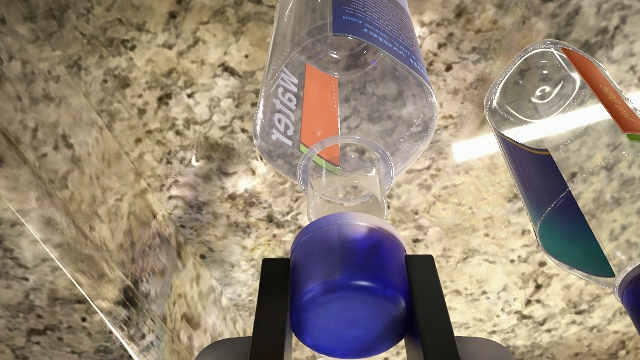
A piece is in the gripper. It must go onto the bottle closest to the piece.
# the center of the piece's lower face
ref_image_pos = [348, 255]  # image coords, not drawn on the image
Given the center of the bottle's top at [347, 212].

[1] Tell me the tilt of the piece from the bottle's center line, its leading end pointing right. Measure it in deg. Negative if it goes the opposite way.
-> -1
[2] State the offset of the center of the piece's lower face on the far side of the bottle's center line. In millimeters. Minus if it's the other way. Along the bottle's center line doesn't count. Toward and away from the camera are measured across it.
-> -8
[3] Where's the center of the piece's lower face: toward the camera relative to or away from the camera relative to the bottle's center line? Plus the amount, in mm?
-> toward, 8 mm
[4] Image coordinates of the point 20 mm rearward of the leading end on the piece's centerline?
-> [351, 315]
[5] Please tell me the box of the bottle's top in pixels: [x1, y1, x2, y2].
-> [306, 180, 387, 242]
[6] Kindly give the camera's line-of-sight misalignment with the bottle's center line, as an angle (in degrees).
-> 40 degrees
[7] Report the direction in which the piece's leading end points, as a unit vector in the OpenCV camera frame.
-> [0.00, -0.60, 0.80]
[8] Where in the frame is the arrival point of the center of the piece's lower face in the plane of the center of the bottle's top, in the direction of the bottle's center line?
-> [345, 191]
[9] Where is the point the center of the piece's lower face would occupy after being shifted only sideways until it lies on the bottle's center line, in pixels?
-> [349, 276]
